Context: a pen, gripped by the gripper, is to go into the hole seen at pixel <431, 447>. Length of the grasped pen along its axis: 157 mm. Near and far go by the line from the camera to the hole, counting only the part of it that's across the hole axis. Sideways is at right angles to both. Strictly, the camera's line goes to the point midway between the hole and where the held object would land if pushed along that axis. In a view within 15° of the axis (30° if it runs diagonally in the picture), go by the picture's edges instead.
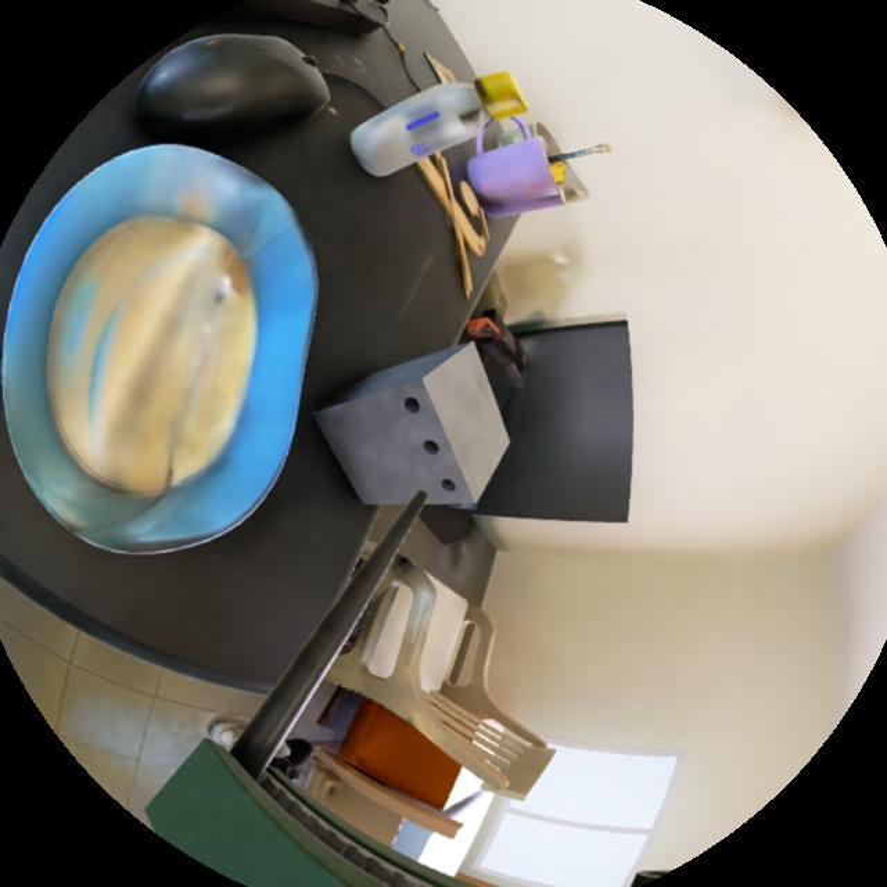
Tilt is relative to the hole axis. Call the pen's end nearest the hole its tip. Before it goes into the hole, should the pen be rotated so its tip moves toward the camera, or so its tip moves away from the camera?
It should be rotated so its tip moves toward the camera.
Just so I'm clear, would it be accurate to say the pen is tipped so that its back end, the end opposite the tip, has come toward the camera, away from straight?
Yes
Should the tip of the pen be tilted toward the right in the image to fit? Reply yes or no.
yes
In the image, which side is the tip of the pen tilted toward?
Left
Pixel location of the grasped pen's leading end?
[423, 493]
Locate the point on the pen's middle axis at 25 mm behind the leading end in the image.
[383, 554]
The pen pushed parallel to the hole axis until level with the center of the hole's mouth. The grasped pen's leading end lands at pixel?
[451, 456]
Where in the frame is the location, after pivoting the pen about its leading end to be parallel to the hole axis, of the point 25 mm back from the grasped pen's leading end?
[376, 553]
